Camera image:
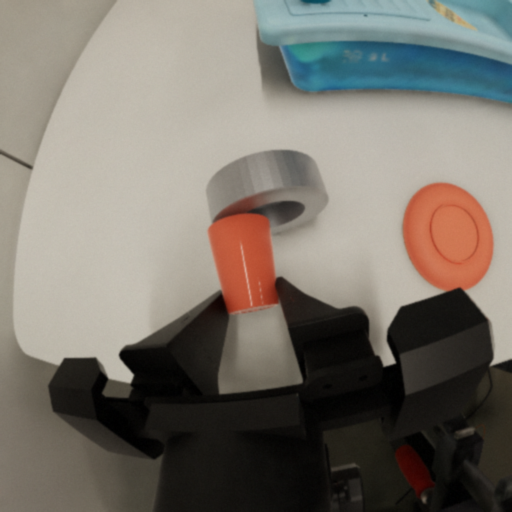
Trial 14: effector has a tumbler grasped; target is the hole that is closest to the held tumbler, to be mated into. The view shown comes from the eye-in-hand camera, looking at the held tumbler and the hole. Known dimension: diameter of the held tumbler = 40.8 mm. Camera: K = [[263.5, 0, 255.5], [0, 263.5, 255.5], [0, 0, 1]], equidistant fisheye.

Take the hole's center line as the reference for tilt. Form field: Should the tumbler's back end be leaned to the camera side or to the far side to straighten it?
The back end should be leaned 3.5° to the far side.
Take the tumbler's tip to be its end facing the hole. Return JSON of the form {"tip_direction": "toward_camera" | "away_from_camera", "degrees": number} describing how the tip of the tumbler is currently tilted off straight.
{"tip_direction": "away_from_camera", "degrees": 3.5}
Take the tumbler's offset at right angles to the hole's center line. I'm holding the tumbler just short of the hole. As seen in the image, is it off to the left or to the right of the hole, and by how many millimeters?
To the left, 22.7 mm
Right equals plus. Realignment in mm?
22.7 mm
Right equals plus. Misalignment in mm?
-22.7 mm
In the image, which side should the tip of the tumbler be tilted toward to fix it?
Left
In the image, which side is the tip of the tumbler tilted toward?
Right
